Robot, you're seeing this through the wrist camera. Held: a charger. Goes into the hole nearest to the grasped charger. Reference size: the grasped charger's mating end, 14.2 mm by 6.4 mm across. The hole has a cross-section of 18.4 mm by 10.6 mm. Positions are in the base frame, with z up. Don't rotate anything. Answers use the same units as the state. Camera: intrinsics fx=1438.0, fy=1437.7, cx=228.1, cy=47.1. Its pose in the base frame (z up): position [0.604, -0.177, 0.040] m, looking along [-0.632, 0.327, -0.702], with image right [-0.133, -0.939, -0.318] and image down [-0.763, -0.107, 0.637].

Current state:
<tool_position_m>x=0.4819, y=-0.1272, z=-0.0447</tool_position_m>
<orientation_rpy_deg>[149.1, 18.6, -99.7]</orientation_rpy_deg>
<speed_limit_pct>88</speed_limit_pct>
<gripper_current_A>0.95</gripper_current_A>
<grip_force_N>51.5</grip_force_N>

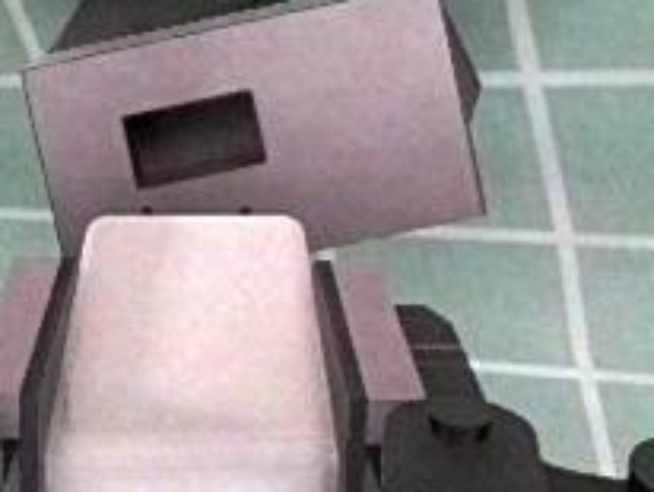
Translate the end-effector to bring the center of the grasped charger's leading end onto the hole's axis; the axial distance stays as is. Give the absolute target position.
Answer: x=0.4901, y=-0.1258, z=-0.0505
